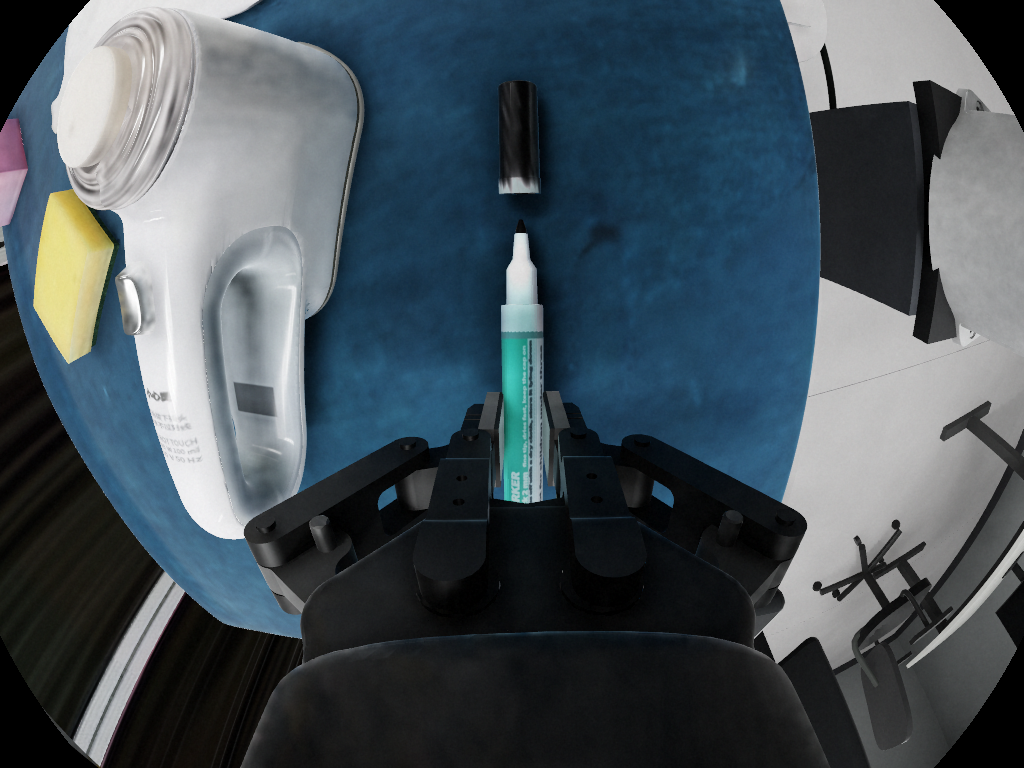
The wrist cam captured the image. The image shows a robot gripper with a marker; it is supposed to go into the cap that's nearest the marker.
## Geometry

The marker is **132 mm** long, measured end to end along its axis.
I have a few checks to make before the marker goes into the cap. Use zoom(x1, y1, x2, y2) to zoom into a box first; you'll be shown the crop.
zoom(450, 170, 570, 290)
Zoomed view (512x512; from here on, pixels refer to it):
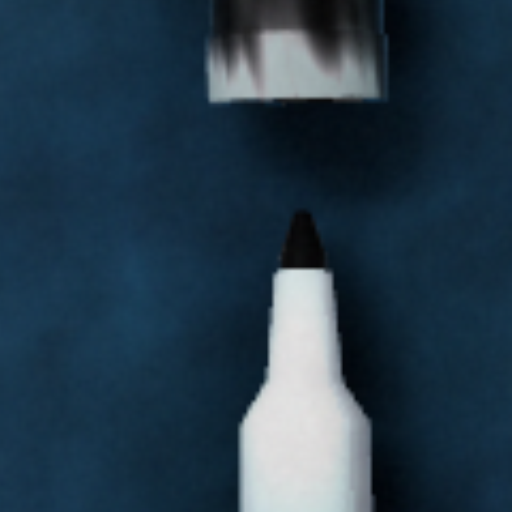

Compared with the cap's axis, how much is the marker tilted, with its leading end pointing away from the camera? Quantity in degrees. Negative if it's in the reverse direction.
18.2

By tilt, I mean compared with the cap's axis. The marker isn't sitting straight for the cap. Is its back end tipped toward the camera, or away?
Toward

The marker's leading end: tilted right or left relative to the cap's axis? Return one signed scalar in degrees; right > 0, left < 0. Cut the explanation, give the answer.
0.2
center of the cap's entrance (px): (297, 101)
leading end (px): (302, 212)
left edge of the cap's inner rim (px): (228, 102)
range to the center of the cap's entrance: 15.5 cm
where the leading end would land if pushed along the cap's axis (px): (300, 101)
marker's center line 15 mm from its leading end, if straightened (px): (305, 371)
